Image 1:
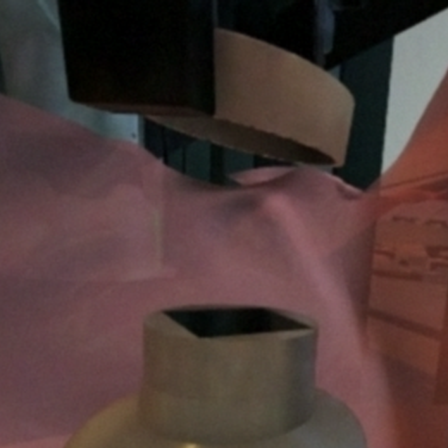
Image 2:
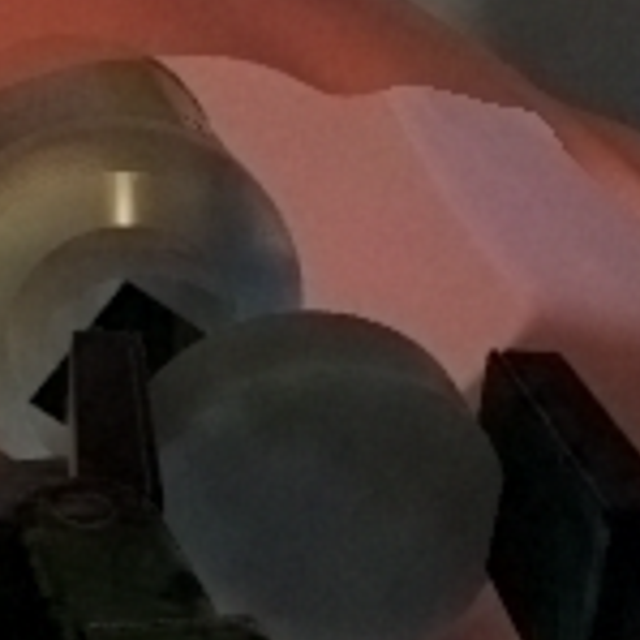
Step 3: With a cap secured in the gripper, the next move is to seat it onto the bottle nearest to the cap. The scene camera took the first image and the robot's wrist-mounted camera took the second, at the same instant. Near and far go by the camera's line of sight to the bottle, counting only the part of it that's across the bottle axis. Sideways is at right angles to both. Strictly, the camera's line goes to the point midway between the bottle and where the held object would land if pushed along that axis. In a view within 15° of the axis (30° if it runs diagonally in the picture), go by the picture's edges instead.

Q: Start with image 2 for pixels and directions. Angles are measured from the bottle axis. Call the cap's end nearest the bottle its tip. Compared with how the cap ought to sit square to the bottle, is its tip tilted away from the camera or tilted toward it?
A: Toward it

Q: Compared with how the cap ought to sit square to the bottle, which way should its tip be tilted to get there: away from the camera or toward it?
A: Away from the camera

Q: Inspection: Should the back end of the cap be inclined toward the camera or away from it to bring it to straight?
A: The back end should be inclined 4.8° toward the camera.

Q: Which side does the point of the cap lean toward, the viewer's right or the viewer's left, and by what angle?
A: The viewer's right, 3.5°

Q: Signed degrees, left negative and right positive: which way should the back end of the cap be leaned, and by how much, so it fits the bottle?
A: +3.5°

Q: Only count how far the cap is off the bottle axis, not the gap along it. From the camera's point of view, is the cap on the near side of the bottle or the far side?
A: The near side.

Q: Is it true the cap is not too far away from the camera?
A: Yes

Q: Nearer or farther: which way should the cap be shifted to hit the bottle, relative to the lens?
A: Farther

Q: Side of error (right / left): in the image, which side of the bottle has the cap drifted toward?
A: Right

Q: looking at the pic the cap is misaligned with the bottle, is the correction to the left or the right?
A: to the left

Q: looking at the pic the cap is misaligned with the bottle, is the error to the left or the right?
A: to the right
